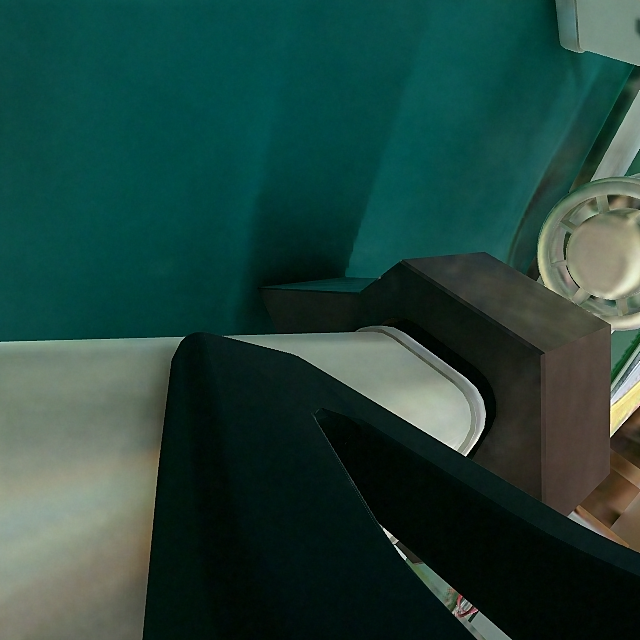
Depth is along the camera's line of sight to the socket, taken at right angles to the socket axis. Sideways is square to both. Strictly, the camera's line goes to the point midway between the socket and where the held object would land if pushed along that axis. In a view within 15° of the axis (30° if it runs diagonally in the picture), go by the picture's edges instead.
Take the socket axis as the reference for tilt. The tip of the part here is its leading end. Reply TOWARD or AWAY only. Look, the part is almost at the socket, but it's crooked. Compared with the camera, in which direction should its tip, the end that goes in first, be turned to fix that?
TOWARD
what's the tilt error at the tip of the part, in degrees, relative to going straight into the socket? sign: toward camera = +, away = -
-17°
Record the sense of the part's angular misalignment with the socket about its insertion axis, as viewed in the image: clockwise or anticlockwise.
clockwise
